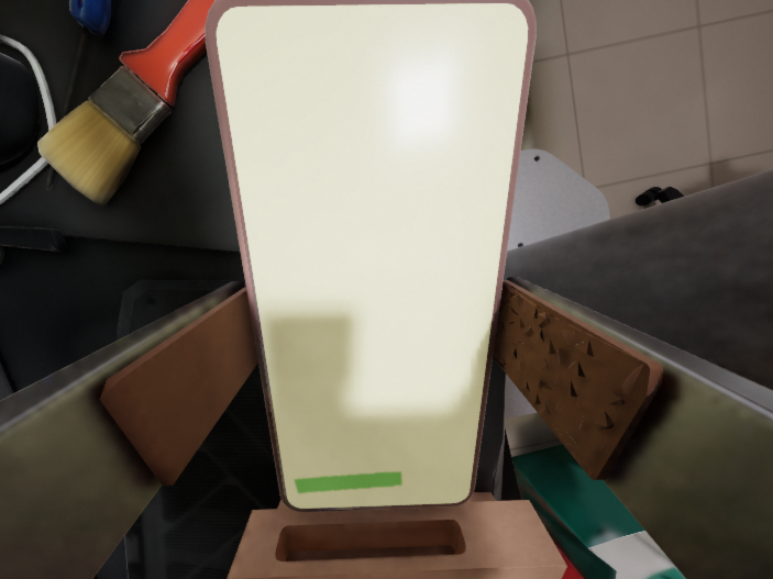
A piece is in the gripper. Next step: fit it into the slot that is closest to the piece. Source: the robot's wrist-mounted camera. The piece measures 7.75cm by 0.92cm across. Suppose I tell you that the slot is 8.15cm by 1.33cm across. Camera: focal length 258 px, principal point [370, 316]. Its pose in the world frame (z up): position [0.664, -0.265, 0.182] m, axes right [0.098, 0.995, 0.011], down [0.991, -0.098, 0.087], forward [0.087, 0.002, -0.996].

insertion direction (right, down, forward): [0.01, 0.93, 0.38]
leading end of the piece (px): [377, 501]
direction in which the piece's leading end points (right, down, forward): [0.02, 0.95, 0.30]

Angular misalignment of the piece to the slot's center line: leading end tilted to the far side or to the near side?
near side
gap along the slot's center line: 21.1 mm
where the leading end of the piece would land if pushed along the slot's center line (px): [377, 532]

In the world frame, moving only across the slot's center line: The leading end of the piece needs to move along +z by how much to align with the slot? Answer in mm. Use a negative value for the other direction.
2.3
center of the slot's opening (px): [371, 539]

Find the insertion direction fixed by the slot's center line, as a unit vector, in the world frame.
[0.95, -0.08, -0.29]
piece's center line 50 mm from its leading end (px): [375, 399]
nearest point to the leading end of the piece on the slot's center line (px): [370, 508]

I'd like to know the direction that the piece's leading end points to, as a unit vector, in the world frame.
[0.97, -0.08, -0.22]

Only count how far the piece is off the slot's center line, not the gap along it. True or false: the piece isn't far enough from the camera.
False
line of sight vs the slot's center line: 27.1 degrees
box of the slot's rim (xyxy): [272, 519, 468, 562]
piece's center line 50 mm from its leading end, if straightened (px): [377, 406]

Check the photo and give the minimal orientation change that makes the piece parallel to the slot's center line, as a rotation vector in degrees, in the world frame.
[0, 5, 0]

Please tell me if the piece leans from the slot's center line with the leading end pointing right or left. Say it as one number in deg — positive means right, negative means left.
0.5
